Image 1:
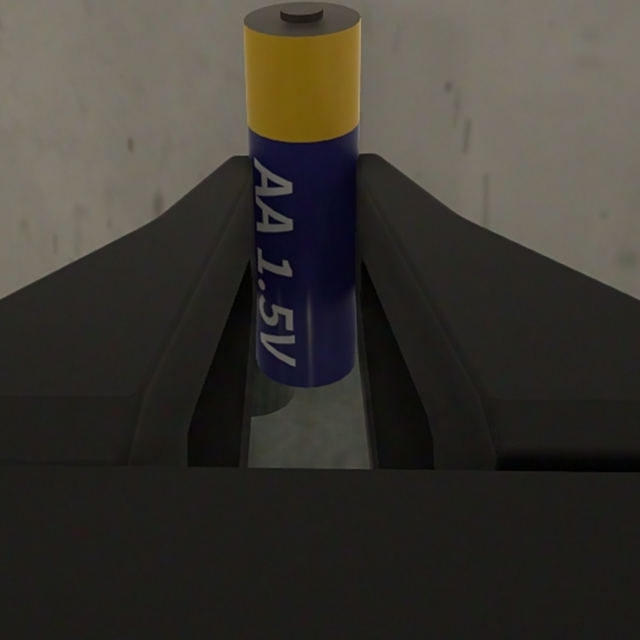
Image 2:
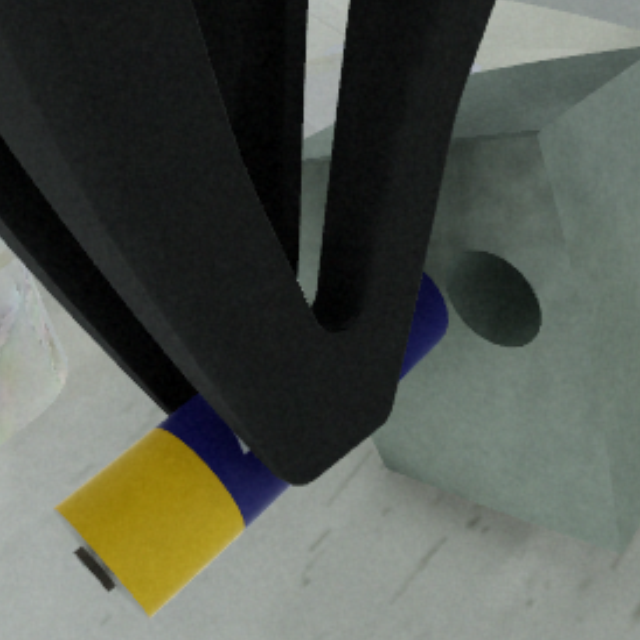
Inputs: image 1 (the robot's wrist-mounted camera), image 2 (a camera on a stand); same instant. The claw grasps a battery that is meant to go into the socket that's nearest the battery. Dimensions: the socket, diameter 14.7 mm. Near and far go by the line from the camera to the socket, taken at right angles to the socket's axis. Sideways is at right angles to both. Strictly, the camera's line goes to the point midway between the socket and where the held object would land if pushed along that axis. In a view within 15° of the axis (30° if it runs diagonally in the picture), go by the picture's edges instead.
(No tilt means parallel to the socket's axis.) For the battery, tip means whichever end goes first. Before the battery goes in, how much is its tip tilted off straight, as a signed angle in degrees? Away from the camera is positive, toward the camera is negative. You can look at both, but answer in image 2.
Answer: +6°

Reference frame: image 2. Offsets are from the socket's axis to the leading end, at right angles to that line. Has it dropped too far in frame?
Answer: No

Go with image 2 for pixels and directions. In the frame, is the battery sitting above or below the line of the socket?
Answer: Above

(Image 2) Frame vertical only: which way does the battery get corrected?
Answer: Toward the bottom

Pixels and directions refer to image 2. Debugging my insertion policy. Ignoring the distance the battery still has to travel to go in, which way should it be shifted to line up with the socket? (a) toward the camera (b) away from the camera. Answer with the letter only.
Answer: a

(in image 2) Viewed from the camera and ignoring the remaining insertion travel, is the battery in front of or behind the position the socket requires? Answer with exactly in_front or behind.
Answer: behind
